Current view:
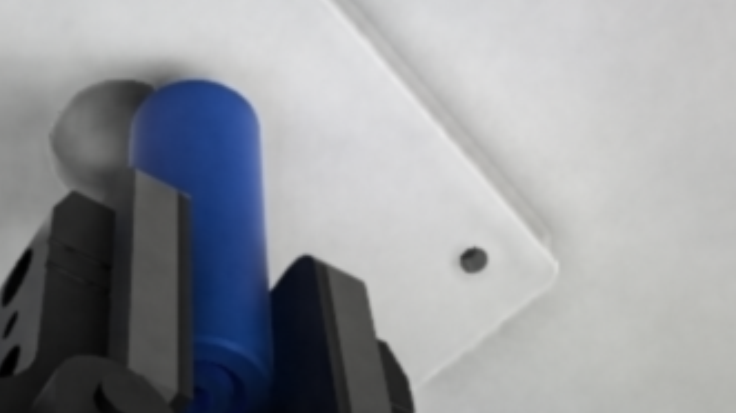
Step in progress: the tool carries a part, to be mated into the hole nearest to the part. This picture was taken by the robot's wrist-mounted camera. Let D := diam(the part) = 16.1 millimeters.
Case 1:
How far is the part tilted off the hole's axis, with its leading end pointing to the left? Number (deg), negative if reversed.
-9
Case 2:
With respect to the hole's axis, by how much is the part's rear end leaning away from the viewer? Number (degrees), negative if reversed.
8
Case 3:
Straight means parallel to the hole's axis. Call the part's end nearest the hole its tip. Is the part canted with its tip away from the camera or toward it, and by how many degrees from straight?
Tip toward the camera, 8°
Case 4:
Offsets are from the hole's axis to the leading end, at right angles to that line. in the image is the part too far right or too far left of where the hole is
too far right
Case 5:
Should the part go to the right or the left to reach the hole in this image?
The left
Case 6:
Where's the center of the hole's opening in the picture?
(118, 144)
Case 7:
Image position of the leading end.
(195, 132)
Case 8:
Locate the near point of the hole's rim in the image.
(100, 82)
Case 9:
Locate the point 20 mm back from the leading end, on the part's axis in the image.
(195, 228)
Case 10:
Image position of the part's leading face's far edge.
(210, 184)
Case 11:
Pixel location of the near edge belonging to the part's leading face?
(179, 78)
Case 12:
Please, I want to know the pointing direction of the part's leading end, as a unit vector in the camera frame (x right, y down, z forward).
[0.01, -0.51, 0.86]
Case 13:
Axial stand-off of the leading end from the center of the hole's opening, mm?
2.4 mm
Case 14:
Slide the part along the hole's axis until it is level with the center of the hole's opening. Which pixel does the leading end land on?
(193, 125)
